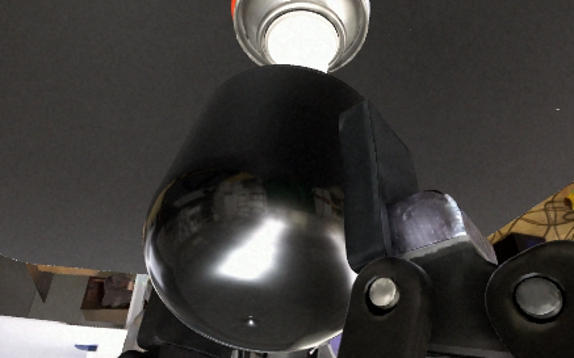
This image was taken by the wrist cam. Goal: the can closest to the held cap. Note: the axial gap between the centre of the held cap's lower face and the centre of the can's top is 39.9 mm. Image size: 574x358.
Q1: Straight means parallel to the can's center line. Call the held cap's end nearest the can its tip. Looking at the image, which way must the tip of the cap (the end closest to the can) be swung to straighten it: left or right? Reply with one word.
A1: left

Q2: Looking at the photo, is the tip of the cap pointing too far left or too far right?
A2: It's pointing too far right.

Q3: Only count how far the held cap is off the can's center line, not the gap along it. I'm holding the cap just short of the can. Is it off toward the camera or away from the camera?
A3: It's off toward the camera.

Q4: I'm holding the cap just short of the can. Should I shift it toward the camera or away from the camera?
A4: I should shift it away from the camera.

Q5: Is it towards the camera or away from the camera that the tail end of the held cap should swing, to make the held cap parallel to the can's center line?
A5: Away

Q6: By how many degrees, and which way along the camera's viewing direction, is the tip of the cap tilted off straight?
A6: 15° away from the camera

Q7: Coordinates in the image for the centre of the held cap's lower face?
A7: (292, 152)

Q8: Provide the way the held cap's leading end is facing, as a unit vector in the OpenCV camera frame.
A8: [0.09, -0.64, 0.76]

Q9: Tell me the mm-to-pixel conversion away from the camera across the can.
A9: 2.3

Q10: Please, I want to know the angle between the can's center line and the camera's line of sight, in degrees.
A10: 41

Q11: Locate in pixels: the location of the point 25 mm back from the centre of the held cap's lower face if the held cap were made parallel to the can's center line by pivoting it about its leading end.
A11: (291, 232)

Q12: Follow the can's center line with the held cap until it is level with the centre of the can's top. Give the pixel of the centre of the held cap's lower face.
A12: (292, 58)
